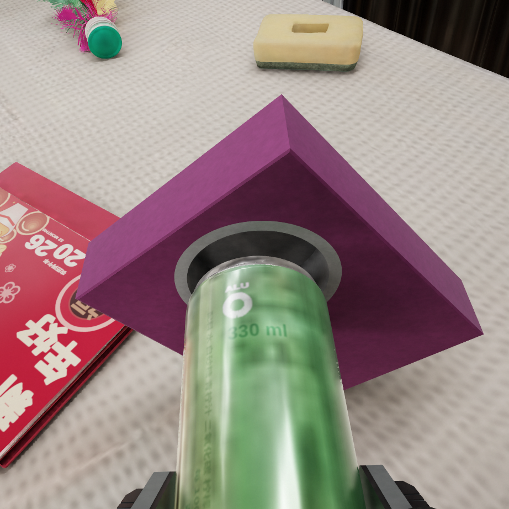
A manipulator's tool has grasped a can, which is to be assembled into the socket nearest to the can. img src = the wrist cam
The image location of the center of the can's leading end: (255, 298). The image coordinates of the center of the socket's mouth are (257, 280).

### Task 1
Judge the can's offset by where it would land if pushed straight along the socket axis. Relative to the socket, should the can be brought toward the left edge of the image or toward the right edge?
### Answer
It should be brought toward the right edge.
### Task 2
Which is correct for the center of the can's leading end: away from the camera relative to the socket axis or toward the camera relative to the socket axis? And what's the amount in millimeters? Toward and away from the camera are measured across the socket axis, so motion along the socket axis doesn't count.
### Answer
away, 3.8 mm
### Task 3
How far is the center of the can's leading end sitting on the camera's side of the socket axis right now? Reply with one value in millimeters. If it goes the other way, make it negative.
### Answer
-3.8
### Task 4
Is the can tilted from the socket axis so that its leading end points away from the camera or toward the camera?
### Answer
away
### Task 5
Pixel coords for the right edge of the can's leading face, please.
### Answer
(318, 294)
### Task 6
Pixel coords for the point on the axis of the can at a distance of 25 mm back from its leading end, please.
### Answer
(258, 350)
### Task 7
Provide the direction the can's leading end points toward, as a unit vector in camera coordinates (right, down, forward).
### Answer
[-0.01, -0.67, 0.74]
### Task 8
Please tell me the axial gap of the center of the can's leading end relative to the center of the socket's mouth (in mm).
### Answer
6.2 mm
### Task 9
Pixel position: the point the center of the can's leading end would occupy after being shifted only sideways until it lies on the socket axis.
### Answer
(258, 292)
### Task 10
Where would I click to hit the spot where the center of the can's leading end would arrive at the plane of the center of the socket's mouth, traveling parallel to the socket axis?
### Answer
(254, 286)
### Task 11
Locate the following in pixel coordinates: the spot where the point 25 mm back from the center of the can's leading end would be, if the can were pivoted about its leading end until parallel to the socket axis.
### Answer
(258, 352)
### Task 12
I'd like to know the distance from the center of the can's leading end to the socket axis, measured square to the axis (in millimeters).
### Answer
4.1 mm
